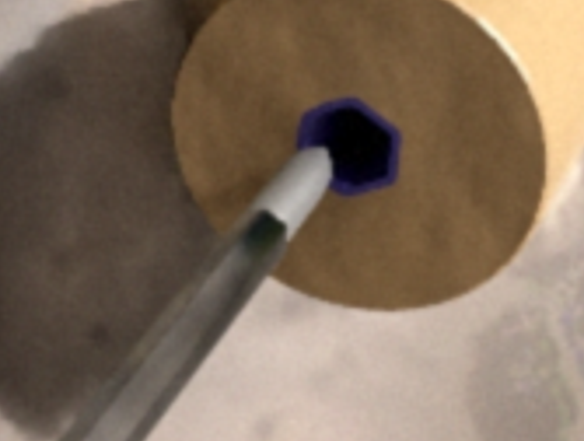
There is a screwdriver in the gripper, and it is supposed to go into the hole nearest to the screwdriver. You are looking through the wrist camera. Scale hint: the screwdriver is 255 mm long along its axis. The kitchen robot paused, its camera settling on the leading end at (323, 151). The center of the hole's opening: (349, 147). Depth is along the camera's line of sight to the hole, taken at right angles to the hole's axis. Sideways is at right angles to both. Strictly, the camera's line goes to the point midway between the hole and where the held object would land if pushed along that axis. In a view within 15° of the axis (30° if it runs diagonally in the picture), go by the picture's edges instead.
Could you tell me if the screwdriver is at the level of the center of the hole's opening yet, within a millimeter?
yes

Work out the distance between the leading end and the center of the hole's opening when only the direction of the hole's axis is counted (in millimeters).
0.1

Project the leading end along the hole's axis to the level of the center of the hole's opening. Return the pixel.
(323, 151)

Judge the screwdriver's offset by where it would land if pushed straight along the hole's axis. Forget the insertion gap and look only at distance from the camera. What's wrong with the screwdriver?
Too far from the camera.

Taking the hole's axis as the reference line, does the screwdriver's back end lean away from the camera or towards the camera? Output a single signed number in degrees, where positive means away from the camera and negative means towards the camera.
-1

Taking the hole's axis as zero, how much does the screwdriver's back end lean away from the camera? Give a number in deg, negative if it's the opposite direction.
-1

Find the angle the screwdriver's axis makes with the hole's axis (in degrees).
1
